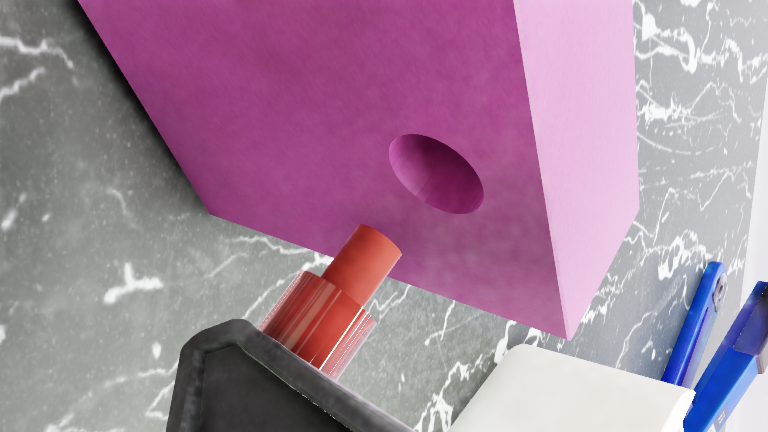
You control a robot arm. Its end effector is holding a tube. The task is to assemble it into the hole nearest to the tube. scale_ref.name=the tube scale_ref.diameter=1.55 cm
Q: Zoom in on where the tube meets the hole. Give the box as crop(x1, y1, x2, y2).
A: crop(210, 50, 530, 370)
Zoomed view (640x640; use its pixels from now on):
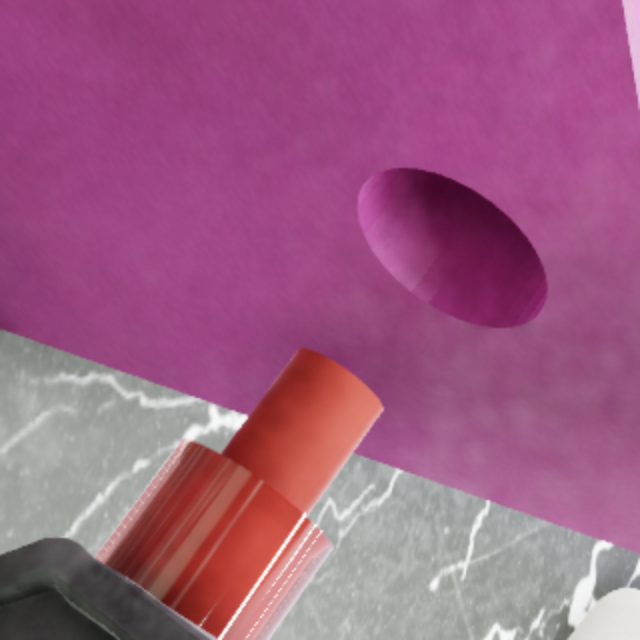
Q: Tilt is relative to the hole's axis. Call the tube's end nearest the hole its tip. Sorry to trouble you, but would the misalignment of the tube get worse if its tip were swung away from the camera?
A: No
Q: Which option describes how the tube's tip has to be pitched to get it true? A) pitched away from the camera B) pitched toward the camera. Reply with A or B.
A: A
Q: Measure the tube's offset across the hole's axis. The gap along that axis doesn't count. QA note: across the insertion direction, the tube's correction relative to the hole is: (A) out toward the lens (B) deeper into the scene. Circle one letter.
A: A
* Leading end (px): (339, 380)
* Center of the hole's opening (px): (450, 250)
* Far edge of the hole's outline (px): (416, 296)
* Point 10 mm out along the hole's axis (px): (392, 330)
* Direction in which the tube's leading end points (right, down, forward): [0.57, -0.78, 0.26]
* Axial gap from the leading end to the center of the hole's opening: 1.5 cm
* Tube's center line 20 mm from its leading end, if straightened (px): (207, 561)
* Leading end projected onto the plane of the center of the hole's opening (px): (427, 260)
